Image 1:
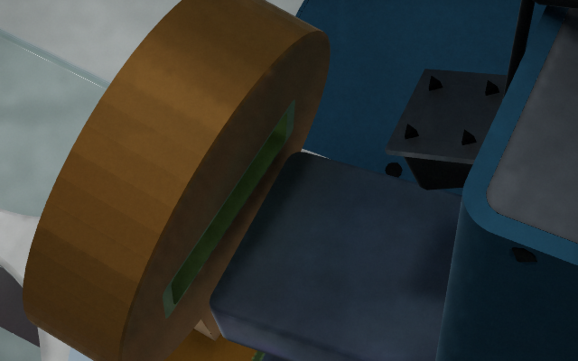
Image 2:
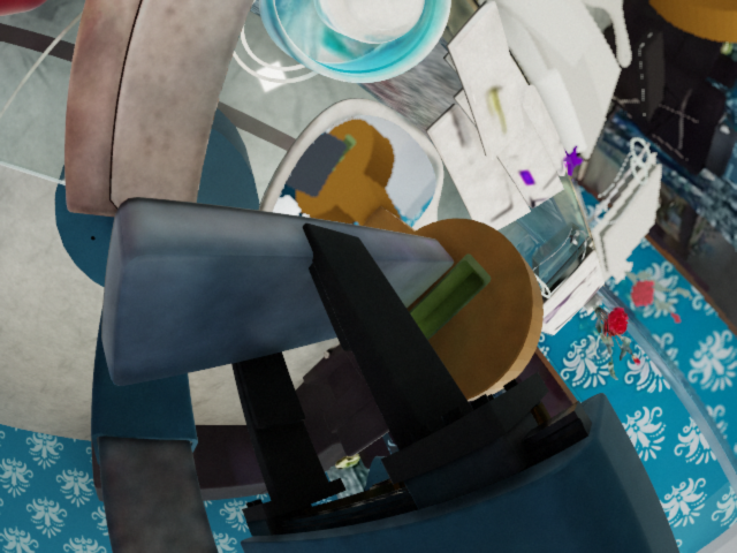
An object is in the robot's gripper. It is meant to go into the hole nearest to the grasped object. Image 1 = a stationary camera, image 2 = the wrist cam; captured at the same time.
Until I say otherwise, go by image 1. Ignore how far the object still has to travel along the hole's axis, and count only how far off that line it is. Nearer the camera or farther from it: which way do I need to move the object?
Nearer the camera.
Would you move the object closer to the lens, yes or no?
Yes
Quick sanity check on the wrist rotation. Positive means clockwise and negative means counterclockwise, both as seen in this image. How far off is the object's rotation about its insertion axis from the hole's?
5°
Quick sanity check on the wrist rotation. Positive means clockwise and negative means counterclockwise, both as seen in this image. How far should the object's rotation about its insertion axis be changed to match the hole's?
-5°
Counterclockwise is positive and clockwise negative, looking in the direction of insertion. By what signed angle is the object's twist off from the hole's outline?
-5°
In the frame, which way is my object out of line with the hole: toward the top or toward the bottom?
bottom
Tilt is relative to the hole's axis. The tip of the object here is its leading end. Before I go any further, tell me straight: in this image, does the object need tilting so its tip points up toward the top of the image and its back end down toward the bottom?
Yes
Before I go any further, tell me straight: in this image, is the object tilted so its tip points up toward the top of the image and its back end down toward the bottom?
No
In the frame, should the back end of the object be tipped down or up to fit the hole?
down
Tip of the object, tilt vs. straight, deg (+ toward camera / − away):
-14°
